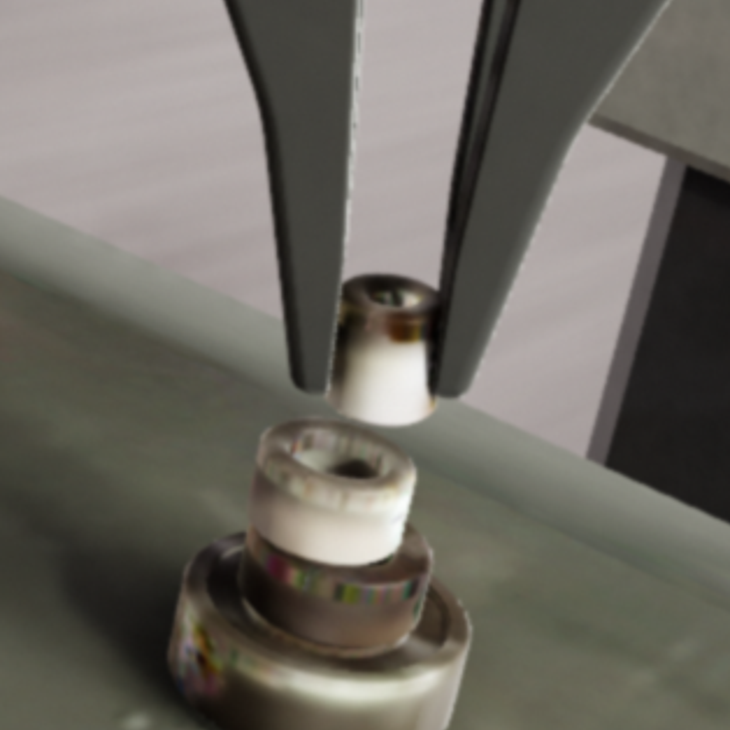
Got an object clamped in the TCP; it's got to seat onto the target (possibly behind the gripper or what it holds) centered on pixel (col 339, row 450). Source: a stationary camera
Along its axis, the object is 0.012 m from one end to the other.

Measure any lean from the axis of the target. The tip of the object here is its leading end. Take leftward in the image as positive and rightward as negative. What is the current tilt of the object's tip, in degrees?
-4.8°

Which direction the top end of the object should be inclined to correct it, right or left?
It should be inclined to the right.

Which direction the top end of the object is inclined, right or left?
It is inclined to the left.

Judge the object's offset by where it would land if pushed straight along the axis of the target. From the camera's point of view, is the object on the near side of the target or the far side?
The near side.

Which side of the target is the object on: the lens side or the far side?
the lens side

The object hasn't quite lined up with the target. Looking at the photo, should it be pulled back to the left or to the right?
It should be pulled back to the left.
